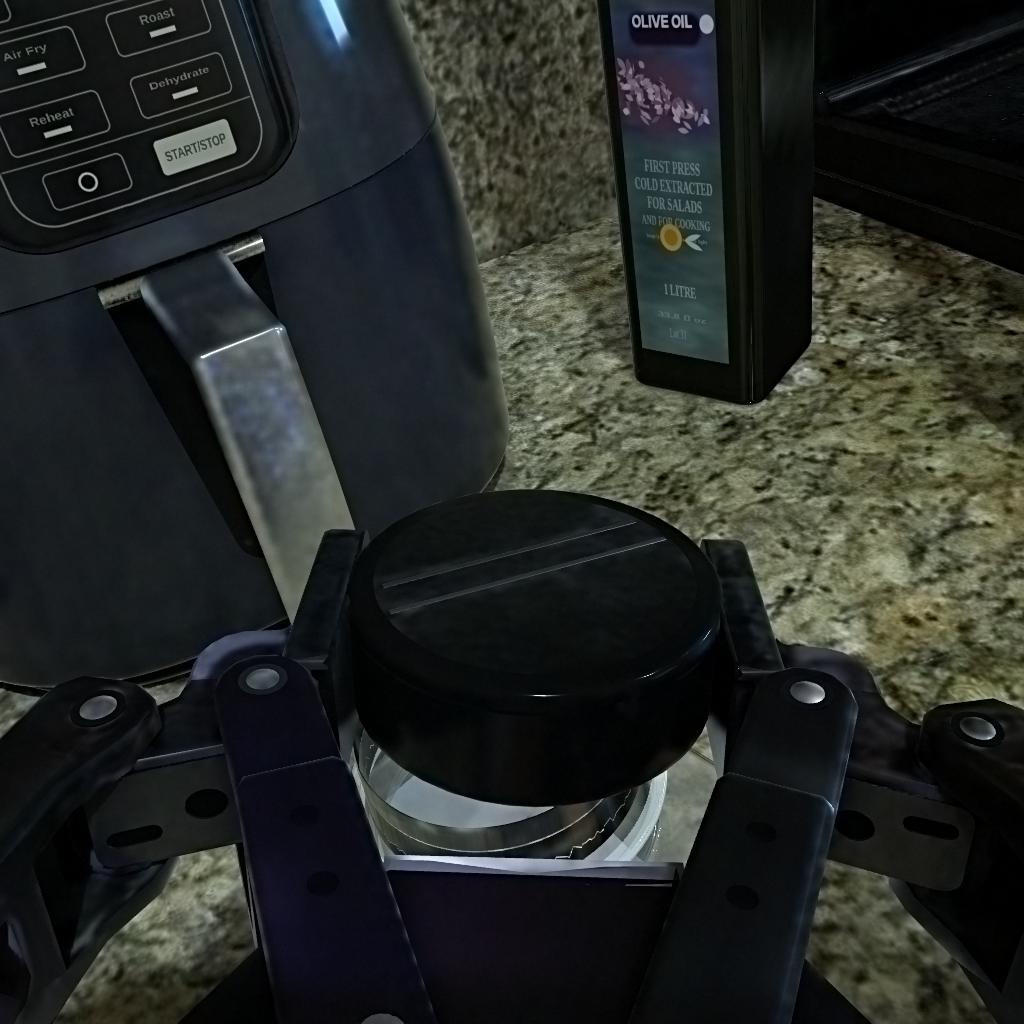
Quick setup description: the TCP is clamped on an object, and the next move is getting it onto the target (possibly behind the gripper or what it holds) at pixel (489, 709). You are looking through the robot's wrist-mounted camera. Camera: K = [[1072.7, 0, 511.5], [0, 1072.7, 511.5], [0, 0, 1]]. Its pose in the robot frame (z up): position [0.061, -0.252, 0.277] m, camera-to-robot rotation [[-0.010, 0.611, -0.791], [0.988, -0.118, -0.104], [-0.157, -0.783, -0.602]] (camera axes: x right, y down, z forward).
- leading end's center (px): (532, 679)
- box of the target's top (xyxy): [344, 607, 637, 835]
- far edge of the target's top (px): (469, 612)
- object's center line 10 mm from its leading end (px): (533, 626)
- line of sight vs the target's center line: 43.0 degrees
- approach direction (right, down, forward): [0.16, 0.78, 0.60]
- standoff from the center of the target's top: 10.3 mm
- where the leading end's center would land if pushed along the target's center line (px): (541, 723)

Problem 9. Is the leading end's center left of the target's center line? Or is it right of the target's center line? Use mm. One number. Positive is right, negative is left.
7.7

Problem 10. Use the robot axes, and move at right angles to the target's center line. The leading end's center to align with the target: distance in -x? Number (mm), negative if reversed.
4.2

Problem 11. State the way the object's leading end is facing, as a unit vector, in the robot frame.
[0.14, -0.17, -0.98]

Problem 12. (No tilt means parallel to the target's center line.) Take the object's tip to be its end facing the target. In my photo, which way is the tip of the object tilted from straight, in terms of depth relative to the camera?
Toward the camera

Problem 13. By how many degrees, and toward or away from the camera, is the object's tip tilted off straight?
6.3 degrees, toward the camera.

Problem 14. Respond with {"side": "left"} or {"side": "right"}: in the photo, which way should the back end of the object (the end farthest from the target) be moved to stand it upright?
{"side": "left"}

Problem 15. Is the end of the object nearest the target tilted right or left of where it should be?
left

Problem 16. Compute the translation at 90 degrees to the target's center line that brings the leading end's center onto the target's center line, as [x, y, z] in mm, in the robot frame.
[-4.2, -8.6, 0.0]

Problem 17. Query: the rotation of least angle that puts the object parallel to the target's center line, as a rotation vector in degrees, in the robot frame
[10, 8, 0]

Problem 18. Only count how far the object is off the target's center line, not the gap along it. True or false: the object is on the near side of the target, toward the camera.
True

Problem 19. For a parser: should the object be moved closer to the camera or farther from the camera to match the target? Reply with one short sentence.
It should be moved farther from the camera.
